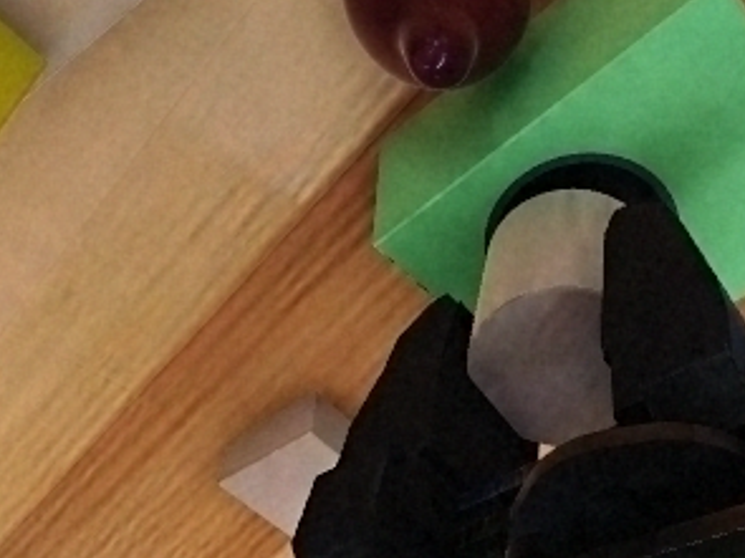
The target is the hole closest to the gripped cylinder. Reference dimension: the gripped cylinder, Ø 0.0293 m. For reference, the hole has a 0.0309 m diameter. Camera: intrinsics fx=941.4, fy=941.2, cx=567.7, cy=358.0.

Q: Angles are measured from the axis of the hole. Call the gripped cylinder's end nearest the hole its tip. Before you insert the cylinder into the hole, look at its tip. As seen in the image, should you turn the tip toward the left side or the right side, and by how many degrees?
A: The left side, 7 degrees

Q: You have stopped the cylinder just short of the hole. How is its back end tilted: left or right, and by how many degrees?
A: Left, 7°

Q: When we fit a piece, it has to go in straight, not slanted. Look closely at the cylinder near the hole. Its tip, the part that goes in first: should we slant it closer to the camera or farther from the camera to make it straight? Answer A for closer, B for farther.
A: A

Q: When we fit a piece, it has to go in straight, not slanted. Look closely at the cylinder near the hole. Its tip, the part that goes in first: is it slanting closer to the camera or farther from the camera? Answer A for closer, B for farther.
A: B

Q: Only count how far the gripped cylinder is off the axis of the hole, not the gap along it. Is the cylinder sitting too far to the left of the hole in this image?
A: Yes

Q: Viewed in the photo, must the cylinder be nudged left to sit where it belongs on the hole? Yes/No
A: No

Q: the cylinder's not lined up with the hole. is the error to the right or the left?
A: to the left
